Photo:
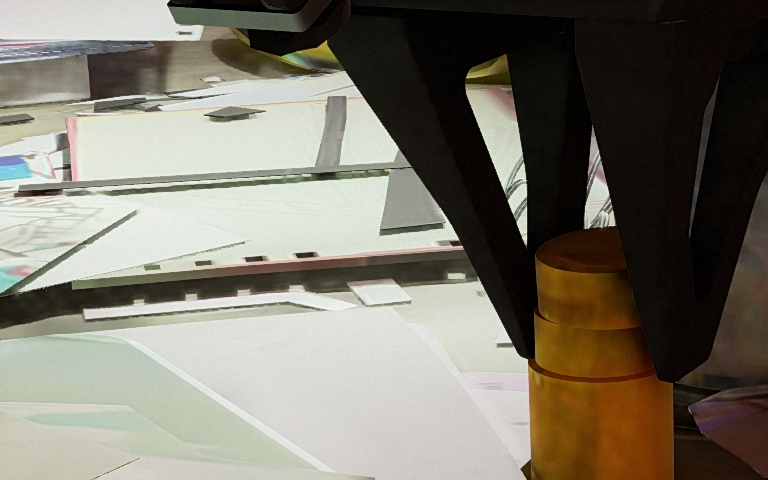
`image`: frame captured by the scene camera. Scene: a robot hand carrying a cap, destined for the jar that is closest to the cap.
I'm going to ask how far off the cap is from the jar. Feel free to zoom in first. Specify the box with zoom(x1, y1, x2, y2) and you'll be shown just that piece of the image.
zoom(498, 180, 768, 450)
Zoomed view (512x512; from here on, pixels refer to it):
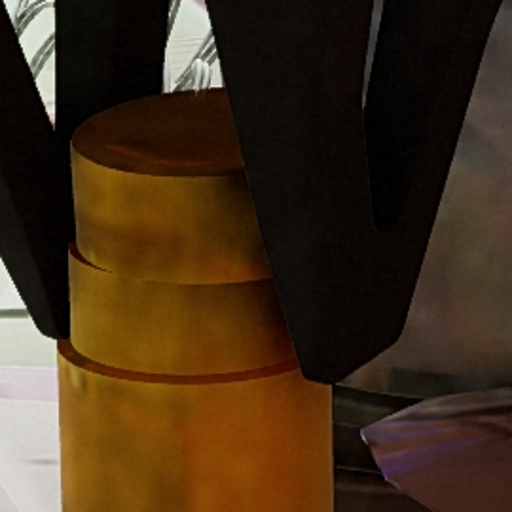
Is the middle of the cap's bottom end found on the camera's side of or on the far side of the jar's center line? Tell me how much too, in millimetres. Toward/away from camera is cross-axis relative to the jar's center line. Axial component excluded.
0.9 mm to the camera's side
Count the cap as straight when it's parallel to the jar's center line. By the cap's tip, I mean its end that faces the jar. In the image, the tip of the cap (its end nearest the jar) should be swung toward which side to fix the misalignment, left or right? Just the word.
left
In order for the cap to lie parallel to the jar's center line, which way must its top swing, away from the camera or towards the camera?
away
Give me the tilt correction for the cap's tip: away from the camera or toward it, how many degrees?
Toward the camera, 3.1°
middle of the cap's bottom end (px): [220, 234]
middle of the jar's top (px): [191, 243]
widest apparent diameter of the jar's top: 247 px
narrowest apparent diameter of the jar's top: 70 px
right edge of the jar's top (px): [316, 241]
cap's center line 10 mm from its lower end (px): [214, 138]
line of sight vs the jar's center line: 73.5°
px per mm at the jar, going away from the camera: 2.8
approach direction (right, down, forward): [0.05, 0.97, 0.25]
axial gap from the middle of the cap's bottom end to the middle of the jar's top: 1.2 mm
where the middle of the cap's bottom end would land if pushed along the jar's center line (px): [220, 245]
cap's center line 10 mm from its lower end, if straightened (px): [218, 137]
